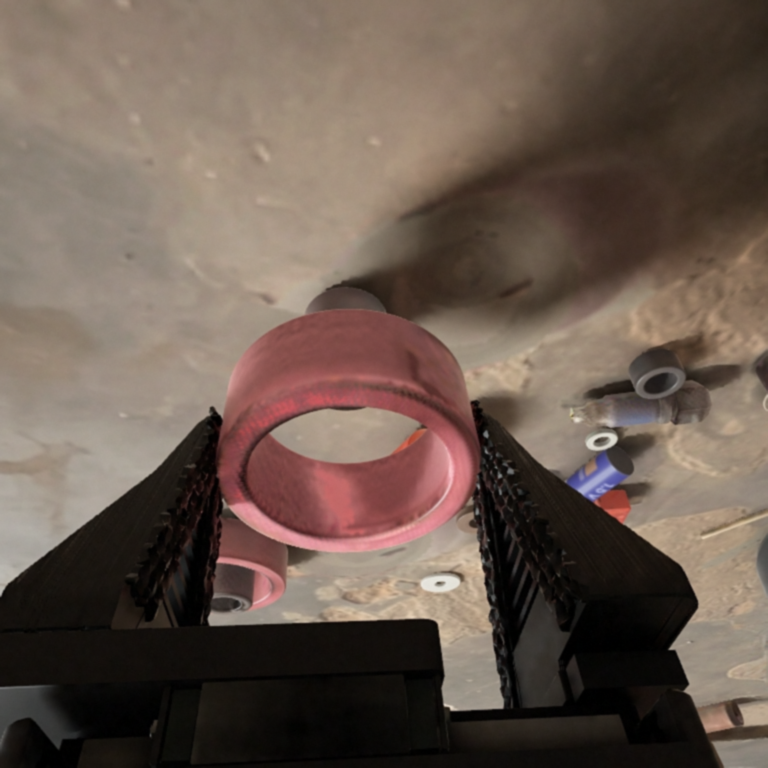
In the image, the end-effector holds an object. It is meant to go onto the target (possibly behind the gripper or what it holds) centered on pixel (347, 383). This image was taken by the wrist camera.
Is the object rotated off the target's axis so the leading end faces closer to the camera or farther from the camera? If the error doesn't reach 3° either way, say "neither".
Farther
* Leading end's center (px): [348, 403]
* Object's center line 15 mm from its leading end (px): [349, 440]
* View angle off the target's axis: 49°
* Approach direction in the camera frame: [-0.05, -0.75, 0.65]
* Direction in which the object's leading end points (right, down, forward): [-0.06, -0.68, 0.73]
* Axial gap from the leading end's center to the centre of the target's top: 7.7 mm
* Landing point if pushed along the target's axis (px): [348, 383]
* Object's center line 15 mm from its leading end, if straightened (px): [349, 444]
